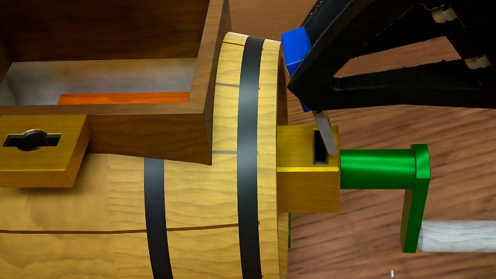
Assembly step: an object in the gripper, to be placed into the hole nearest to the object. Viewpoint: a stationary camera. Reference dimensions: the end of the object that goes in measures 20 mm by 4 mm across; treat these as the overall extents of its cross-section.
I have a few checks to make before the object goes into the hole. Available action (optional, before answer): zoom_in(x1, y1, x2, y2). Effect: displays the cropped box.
zoom_in(240, 20, 410, 190)
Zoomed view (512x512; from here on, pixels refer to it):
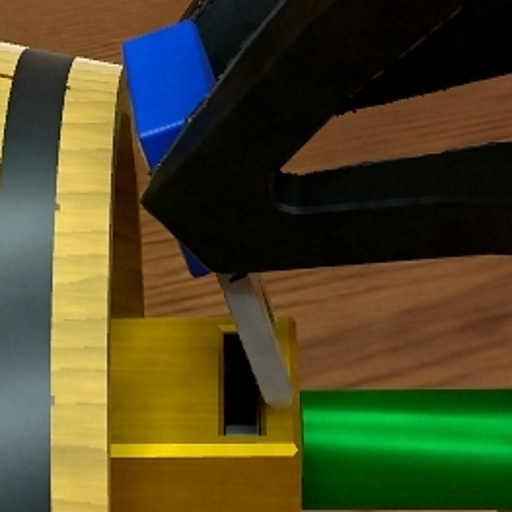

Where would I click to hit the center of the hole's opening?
(241,378)

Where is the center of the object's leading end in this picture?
(273,366)

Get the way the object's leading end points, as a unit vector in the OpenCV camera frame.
[0.34, 0.70, 0.62]

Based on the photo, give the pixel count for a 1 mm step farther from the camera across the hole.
4.9

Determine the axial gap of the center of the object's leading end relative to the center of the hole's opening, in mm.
2 mm

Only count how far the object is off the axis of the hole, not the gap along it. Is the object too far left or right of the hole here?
right

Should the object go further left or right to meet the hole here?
left

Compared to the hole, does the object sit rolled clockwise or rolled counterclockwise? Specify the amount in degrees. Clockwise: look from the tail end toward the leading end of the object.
Counterclockwise, 7.5°

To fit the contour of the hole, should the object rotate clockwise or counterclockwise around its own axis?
Clockwise

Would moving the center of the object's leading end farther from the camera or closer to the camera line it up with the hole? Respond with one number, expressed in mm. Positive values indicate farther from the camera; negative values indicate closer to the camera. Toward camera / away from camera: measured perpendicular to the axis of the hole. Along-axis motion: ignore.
0

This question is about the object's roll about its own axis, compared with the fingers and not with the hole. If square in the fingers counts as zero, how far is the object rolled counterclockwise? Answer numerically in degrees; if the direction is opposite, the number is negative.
9.5

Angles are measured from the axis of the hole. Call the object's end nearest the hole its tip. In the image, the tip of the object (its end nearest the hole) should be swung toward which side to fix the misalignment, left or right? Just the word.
left
